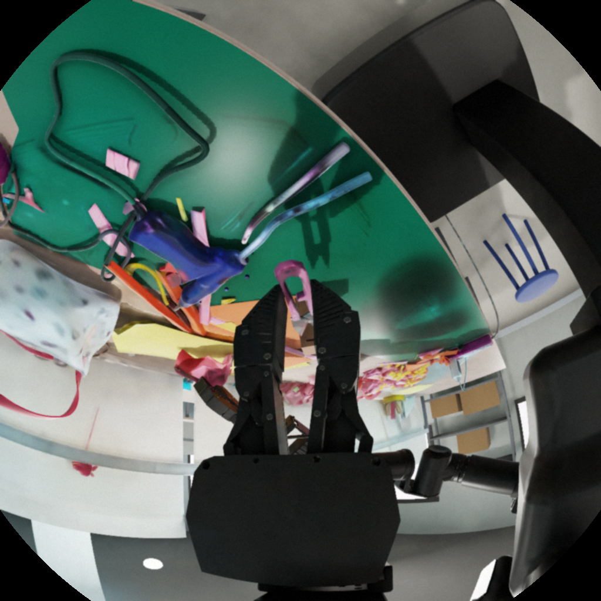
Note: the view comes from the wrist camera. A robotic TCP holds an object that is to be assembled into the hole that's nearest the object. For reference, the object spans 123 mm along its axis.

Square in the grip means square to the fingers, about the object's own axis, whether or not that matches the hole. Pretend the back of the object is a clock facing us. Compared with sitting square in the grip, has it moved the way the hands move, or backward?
It has moved backward, 15°.
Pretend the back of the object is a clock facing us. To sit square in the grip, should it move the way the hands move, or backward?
It should move the way the hands move, 15°.
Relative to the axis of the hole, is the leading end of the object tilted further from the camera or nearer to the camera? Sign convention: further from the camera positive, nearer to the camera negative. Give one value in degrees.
0
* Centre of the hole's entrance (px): (317, 339)
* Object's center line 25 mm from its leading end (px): (306, 323)
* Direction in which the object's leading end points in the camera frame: [0.17, 0.50, 0.85]
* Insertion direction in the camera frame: [0.16, 0.50, 0.85]
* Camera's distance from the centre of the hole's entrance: 30.3 cm
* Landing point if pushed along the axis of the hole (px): (312, 341)
